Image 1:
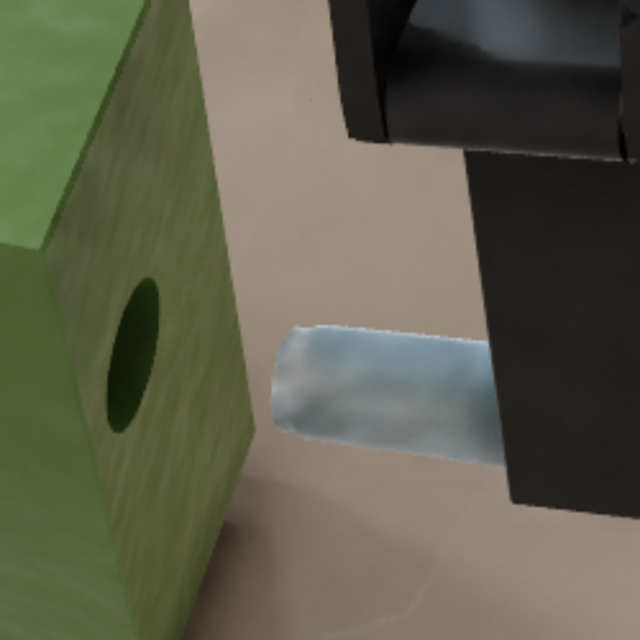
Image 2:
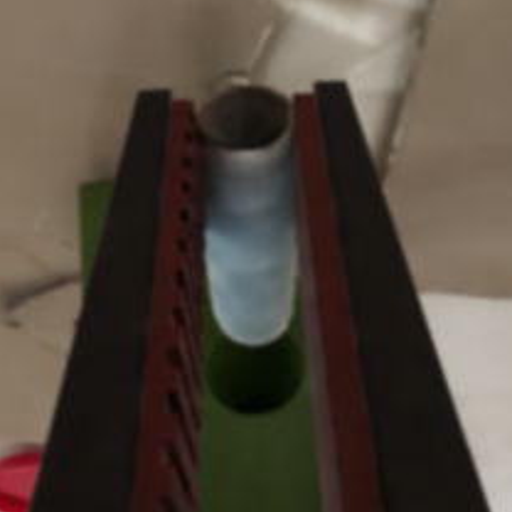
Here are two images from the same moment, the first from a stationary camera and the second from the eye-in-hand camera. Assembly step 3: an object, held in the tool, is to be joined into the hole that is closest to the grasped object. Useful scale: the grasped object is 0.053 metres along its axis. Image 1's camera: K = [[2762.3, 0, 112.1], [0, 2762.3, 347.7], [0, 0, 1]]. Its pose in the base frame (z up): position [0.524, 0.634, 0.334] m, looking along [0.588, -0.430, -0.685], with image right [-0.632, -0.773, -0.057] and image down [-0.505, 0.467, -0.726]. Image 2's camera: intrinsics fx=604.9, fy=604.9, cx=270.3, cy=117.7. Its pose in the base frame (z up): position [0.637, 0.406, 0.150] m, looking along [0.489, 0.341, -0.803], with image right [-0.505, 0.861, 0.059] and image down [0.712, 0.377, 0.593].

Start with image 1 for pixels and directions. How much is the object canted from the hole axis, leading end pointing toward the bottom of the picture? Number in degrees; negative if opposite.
4

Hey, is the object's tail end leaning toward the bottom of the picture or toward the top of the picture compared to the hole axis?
up

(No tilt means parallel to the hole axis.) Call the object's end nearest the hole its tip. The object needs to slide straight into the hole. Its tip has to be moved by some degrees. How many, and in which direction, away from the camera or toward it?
5 degrees, toward the camera.

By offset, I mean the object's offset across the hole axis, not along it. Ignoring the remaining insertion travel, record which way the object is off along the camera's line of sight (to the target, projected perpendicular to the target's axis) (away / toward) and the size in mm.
Toward, 1 mm

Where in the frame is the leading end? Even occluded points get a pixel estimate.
(284, 378)

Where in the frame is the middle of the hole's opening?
(133, 355)

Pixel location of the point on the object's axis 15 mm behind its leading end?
(392, 391)

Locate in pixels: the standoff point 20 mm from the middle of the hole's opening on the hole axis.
(273, 384)

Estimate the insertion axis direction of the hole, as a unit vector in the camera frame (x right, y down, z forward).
[-0.94, -0.19, 0.28]

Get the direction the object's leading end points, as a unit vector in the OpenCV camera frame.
[-0.93, -0.11, 0.36]

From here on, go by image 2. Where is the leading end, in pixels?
(254, 314)

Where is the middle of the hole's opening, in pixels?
(255, 367)

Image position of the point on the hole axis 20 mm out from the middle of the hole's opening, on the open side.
(252, 311)

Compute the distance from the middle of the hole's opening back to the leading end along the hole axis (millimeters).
22

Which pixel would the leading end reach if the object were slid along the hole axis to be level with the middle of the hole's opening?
(256, 374)

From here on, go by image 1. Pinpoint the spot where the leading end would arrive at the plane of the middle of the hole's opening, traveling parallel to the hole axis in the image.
(132, 347)
